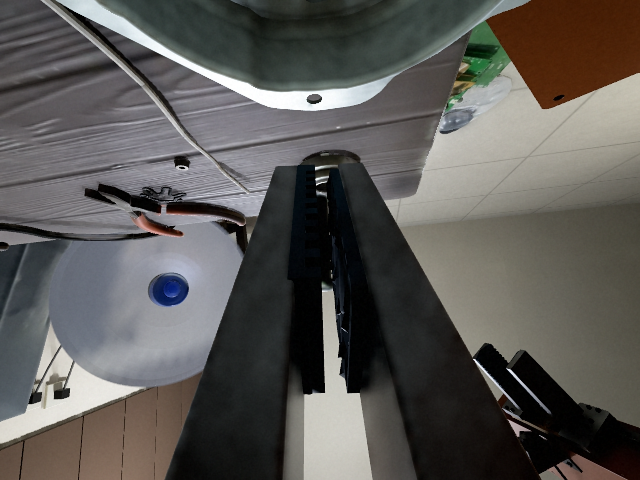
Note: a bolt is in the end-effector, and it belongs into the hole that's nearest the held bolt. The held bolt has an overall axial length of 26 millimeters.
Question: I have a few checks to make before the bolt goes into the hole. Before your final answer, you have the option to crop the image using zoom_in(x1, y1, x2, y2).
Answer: zoom_in(140, 0, 430, 290)
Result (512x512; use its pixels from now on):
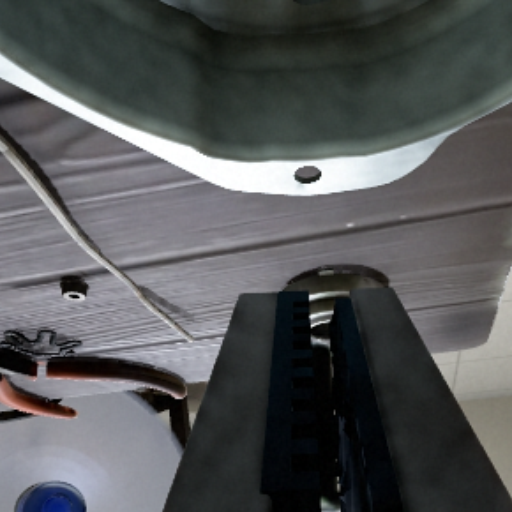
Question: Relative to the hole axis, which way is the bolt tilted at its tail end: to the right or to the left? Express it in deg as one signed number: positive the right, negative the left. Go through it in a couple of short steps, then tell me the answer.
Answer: Leading end at (317, 345)
20 mm back along its center line: (322, 471)
If it were straight, that would be at (325, 472)
The difference has a component of 2.4 px to the left
At about 6.77 px/mm, that's 2.4 / 6.77 = 0.4 mm
Its tail end leans asin(0.4 / 20) = 1° that way, so its leading end points to the right
So: -1
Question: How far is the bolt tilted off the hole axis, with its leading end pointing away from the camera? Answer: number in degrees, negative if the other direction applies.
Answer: +3
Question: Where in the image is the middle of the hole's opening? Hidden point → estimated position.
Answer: (307, 174)
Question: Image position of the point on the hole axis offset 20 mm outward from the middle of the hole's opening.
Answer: (315, 286)
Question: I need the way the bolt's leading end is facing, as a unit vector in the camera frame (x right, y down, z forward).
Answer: [-0.04, -0.97, 0.25]
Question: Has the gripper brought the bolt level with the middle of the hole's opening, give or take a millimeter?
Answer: No
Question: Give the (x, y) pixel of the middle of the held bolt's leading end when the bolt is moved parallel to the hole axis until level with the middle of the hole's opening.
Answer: (305, 174)
